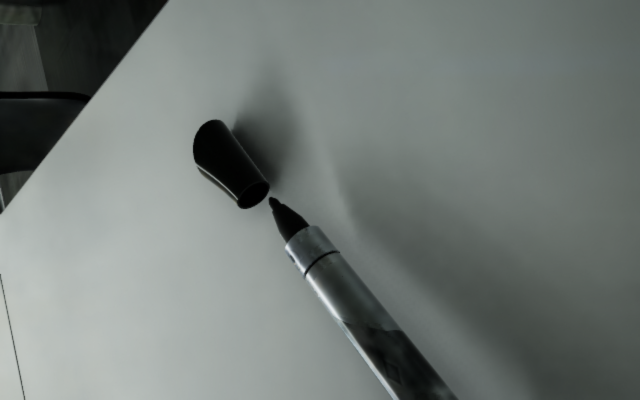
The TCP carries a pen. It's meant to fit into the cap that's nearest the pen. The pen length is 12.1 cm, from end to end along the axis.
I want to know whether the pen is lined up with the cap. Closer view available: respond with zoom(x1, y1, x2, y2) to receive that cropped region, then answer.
zoom(190, 120, 330, 260)
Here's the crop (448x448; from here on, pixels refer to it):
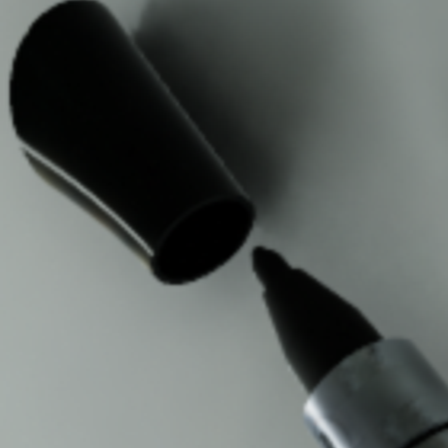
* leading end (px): (255, 249)
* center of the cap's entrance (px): (203, 239)
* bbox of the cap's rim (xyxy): [157, 199, 248, 279]
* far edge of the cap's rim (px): (221, 261)
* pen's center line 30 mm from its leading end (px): (392, 427)
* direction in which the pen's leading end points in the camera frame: [-0.56, -0.66, 0.51]
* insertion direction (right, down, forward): [-0.59, -0.67, 0.45]
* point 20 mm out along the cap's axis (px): (289, 348)
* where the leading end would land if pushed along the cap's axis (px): (205, 187)
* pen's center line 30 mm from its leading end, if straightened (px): (402, 429)
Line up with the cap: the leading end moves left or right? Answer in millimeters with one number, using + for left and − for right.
4
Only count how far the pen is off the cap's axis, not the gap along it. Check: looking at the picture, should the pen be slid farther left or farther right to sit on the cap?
Farther left
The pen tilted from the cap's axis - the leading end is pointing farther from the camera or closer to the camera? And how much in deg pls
farther, 4°
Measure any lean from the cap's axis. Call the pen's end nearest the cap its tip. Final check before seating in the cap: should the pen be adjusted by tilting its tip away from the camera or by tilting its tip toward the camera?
It should be adjusted by tilting its tip 4° toward the camera.
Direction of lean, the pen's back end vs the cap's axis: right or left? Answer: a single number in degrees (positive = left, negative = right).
1
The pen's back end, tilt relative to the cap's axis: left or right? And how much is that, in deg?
left, 1°
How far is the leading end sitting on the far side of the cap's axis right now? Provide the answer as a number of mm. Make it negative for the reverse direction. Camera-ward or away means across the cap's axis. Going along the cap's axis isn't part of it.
-9
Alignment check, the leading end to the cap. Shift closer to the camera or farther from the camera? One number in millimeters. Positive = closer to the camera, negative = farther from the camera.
-9
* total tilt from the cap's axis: 4°
